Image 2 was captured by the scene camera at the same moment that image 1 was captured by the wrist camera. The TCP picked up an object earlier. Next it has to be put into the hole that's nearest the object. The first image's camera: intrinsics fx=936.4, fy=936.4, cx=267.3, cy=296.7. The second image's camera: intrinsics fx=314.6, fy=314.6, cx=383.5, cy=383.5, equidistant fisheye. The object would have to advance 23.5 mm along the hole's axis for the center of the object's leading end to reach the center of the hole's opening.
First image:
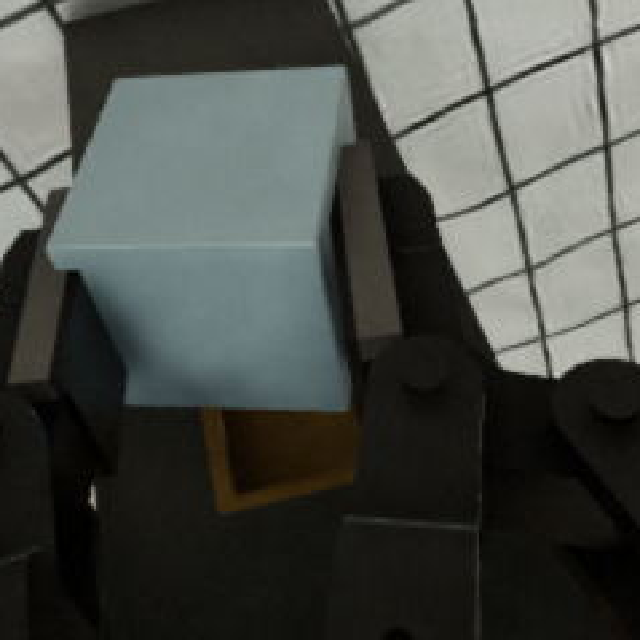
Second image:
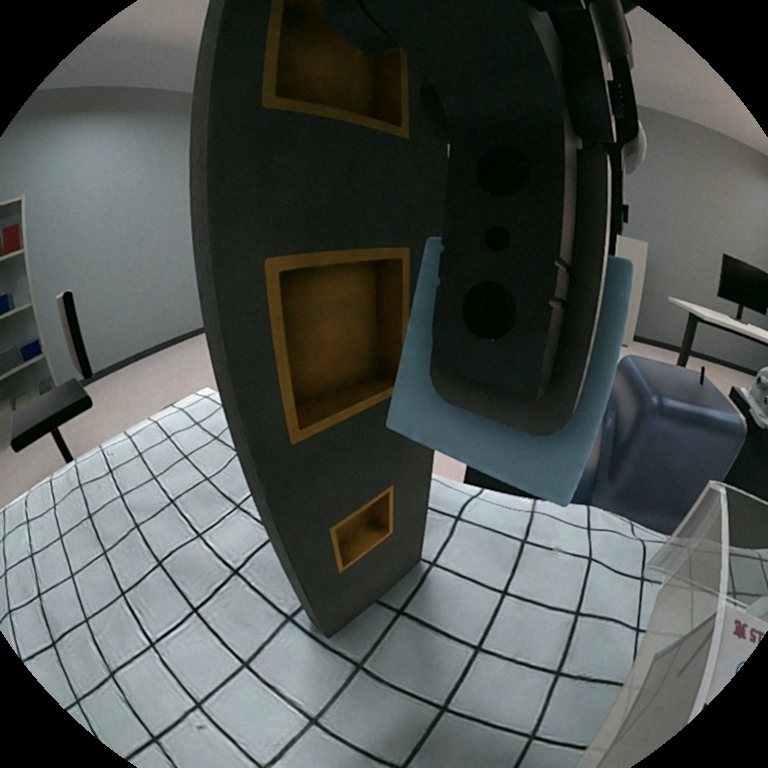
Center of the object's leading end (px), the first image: (252, 317)
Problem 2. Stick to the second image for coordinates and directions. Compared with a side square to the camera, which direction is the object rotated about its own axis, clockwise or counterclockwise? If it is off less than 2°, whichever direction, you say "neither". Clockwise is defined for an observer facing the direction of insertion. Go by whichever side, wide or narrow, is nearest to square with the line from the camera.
neither
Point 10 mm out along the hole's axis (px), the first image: (311, 347)
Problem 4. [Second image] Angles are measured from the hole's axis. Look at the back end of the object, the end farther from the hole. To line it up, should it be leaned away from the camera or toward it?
Toward it
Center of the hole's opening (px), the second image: (352, 338)
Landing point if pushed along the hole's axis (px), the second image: (377, 322)
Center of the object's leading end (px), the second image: (451, 341)
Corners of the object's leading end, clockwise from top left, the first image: (172, 239), (369, 236), (349, 413), (122, 406)
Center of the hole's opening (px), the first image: (317, 382)
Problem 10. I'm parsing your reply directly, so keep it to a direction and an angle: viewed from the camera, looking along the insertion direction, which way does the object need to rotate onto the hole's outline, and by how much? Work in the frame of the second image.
counterclockwise 19.7°
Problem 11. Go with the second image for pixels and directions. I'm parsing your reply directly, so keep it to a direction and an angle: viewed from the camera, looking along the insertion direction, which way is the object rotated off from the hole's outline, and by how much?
clockwise 19.7°
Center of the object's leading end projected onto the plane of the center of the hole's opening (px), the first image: (271, 403)
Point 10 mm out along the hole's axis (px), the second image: (380, 346)
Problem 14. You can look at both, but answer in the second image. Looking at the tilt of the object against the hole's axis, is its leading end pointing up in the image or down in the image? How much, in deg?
Down, 1.6°
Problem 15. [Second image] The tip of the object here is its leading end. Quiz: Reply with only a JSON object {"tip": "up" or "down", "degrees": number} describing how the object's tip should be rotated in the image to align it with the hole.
{"tip": "up", "degrees": 1.6}
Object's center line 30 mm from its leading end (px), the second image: (584, 378)
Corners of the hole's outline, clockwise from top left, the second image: (278, 271), (402, 257), (401, 382), (299, 431)
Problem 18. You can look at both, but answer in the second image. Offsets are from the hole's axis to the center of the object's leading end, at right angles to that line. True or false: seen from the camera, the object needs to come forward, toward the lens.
True
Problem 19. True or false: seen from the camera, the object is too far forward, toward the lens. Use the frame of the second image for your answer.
False
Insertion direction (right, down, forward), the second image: [-0.71, -0.31, 0.63]
